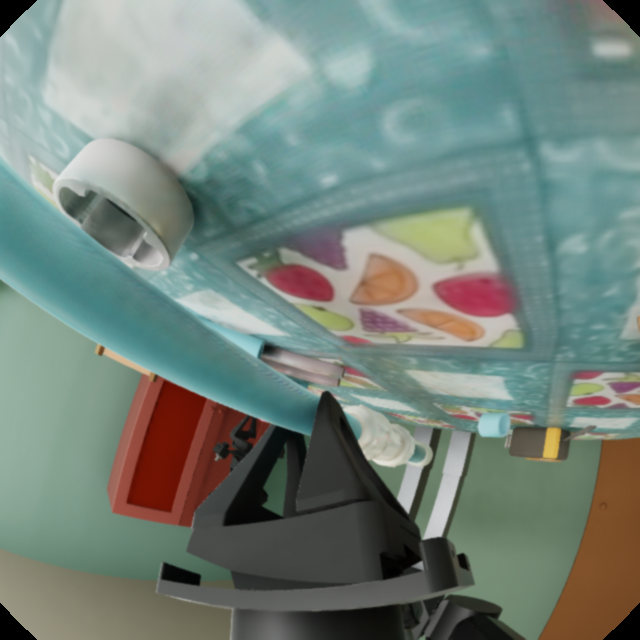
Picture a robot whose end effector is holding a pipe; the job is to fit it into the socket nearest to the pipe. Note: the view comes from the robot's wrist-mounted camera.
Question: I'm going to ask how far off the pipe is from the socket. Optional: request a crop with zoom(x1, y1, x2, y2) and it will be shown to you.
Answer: zoom(260, 360, 390, 490)
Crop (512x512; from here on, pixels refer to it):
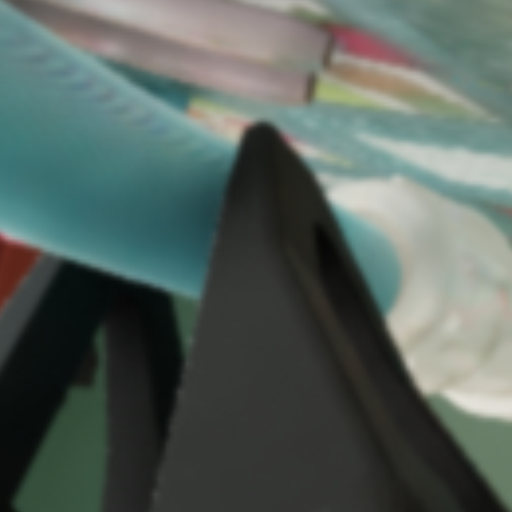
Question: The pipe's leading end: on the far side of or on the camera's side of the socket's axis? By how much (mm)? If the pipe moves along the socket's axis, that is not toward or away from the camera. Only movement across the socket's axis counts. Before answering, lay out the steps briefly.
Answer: Leading end at (345, 279), socket at (354, 269)
Gap along the axis ≈ 8.3 mm
Pushed straight in, it lands at (368, 288)
Its miss has a component of 20.5 px towards the camera
Scale that way ≈ 4.88 px/mm
Offset = 20.5 / 4.88 = 4.2 mm
So: 4.2 mm to the camera's side
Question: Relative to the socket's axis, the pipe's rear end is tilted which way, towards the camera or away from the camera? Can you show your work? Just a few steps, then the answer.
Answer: Leading end at (345, 279)
50 mm back along its center line: (205, 217)
If it were straight, that would be at (169, 201)
The difference has a component of 37.2 px towards the camera
At about 5.78 px/mm, that's 37.2 / 5.78 = 6.4 mm
Its rear end leans asin(6.4 / 50) = 7° that way, so its leading end points away from the camera
So: Towards
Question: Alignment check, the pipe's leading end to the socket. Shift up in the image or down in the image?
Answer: Up
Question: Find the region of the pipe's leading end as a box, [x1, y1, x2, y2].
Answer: [288, 219, 404, 339]
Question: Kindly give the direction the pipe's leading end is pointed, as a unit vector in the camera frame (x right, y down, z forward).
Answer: [0.45, 0.48, 0.75]
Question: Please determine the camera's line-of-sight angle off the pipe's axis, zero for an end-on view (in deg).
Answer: 24
